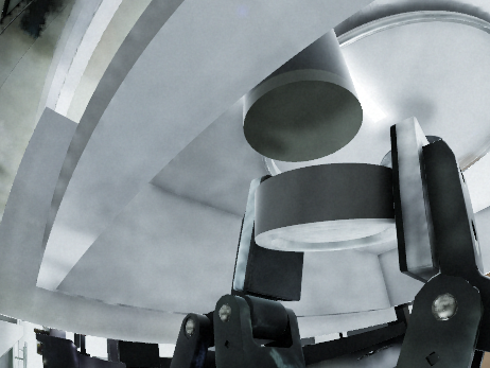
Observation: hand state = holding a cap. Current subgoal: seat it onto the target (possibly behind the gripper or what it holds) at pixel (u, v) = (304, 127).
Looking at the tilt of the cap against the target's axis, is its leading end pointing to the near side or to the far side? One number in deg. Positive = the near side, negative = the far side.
+9
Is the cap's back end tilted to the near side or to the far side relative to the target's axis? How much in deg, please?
far side, 9°
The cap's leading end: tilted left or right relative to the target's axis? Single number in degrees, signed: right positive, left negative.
+7
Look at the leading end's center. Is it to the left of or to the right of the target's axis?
right
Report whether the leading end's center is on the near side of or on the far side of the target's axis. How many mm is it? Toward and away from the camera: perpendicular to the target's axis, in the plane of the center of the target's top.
near side, 4 mm
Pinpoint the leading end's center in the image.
(331, 193)
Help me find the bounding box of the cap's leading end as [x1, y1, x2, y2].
[255, 162, 406, 212]
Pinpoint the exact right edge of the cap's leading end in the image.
(404, 186)
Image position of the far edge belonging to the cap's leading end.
(334, 211)
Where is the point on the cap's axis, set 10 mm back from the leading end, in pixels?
(334, 229)
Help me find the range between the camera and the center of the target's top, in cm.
9.9 cm
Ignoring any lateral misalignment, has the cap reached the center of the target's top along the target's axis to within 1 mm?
no
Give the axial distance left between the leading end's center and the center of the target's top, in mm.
28 mm
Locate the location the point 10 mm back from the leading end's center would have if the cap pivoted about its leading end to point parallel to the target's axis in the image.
(338, 227)
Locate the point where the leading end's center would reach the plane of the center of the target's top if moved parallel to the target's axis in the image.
(314, 117)
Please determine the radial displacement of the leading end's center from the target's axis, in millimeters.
5 mm
